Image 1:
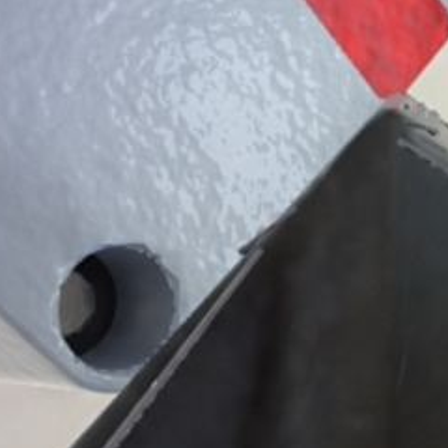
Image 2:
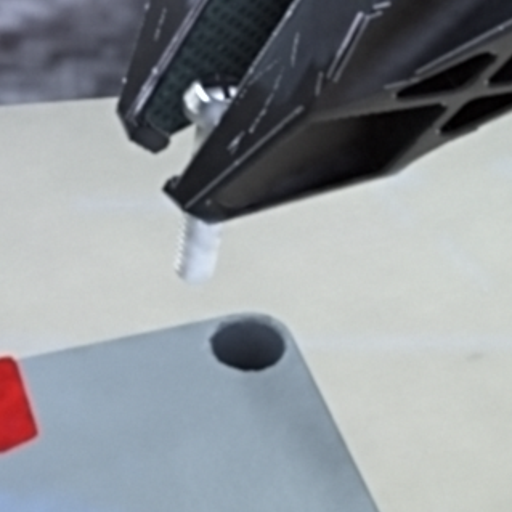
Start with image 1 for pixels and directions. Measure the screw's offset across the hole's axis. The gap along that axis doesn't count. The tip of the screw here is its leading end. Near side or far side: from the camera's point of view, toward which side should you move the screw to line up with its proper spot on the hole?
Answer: Near side

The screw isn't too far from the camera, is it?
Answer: Yes, it is.

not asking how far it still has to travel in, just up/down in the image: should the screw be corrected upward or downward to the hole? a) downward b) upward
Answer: a

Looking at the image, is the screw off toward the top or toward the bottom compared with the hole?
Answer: It's off toward the top of the image.

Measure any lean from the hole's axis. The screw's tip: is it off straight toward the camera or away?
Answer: Away, by 6°.
